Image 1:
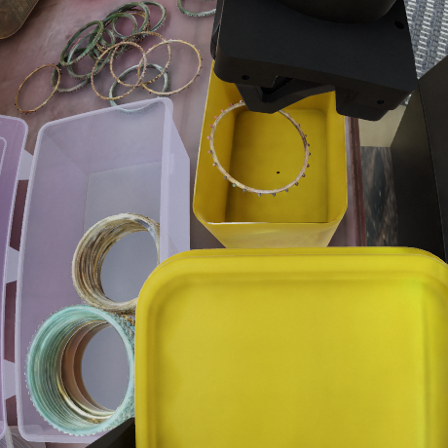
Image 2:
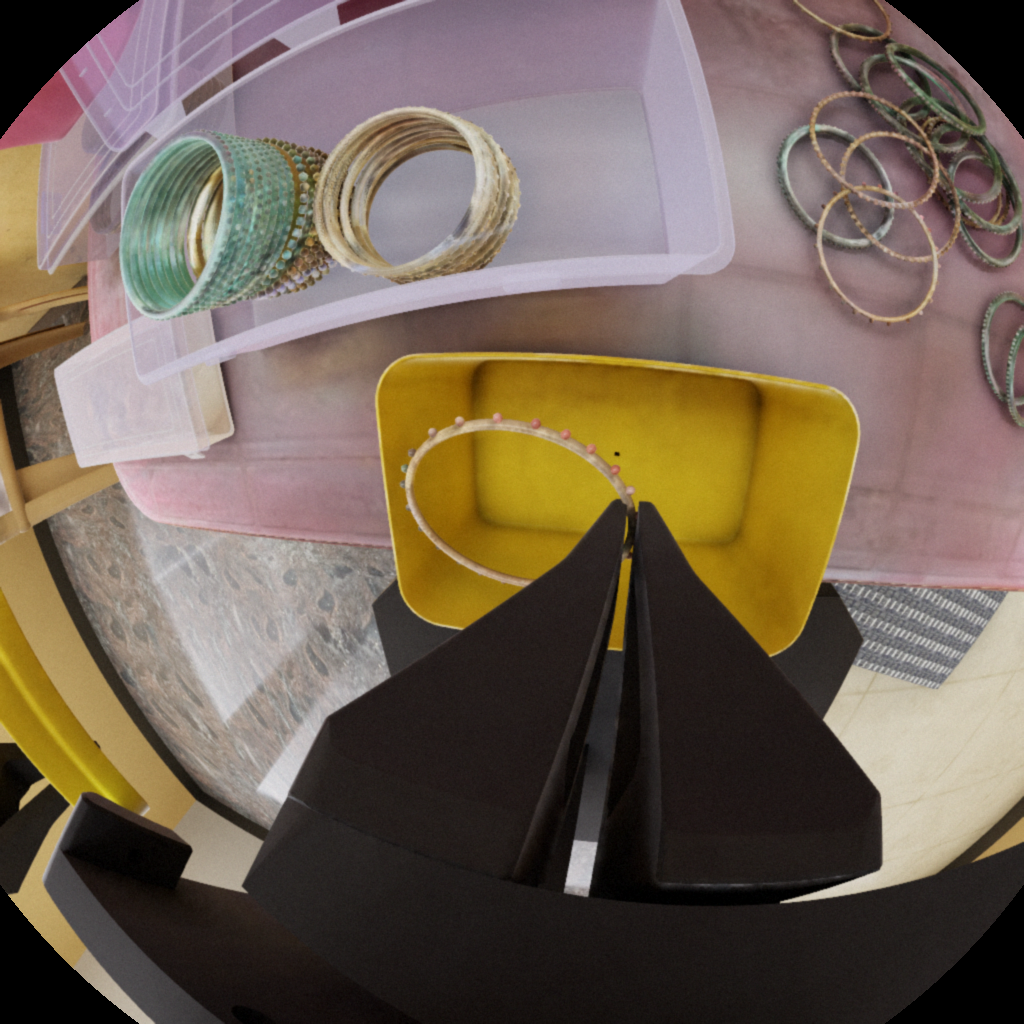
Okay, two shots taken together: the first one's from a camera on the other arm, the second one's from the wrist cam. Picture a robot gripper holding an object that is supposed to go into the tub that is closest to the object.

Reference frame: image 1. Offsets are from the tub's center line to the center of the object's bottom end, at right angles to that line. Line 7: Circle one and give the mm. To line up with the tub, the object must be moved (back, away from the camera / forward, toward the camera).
Back, away from the camera, 21.2 mm

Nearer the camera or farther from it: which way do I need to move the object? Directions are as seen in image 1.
Farther from it.

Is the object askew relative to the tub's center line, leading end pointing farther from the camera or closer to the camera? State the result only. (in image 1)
farther

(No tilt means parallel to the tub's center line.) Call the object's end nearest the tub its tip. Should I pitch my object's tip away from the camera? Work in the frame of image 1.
No.

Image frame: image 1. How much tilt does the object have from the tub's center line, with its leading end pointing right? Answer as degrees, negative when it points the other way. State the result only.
-23

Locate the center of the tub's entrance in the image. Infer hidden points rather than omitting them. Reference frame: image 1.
(272, 123)

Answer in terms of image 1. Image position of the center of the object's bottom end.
(260, 146)

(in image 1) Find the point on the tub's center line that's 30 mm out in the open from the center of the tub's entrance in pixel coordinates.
(270, 92)

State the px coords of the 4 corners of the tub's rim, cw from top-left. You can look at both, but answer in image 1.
(216, 49), (339, 49), (345, 224), (193, 223)

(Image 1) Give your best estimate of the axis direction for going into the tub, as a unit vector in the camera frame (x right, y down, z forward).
[-0.02, 0.17, 0.99]

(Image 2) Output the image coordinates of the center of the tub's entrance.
(612, 523)

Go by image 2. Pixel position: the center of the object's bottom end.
(517, 514)

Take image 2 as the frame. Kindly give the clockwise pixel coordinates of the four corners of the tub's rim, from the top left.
(378, 360), (863, 397), (786, 657), (405, 615)

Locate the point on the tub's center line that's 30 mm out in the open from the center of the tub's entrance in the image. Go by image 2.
(608, 588)

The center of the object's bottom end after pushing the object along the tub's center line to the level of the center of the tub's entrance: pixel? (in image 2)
(527, 496)

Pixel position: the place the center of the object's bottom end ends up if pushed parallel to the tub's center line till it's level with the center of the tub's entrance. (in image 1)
(261, 156)

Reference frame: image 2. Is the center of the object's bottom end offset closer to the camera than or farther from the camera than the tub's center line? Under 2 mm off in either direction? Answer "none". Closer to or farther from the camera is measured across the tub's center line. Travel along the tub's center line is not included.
none

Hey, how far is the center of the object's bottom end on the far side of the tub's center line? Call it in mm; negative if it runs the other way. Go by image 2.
-1.1
